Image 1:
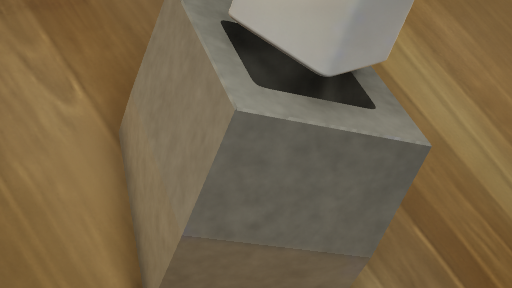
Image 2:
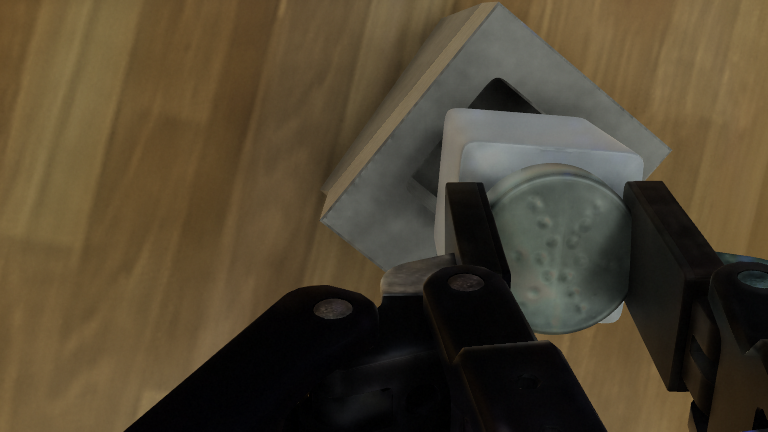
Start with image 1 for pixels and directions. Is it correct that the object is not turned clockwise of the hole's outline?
Yes
